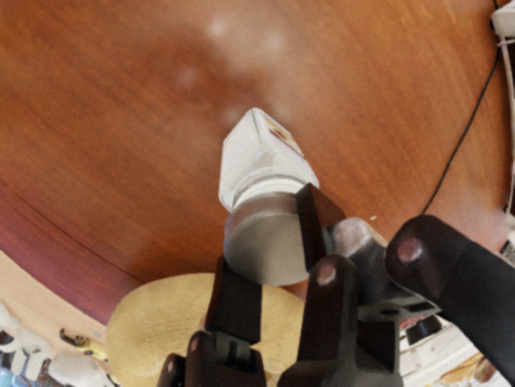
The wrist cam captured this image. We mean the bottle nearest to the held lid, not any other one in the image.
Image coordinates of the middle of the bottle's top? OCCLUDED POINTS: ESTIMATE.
(277, 223)

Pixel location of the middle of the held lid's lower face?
(276, 234)

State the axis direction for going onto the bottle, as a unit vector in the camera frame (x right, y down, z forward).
[-0.09, -0.54, 0.84]

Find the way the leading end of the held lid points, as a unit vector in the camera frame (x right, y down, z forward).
[0.03, -0.55, 0.84]

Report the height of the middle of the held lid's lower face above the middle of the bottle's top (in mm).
5.0 mm

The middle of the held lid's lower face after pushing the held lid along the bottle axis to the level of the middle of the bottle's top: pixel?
(275, 227)

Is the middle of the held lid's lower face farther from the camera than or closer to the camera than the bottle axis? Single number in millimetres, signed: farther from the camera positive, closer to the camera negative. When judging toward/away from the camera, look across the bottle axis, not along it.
1.6

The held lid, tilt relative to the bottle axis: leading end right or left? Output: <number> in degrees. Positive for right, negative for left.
7

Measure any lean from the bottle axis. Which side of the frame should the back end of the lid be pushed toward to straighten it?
Right
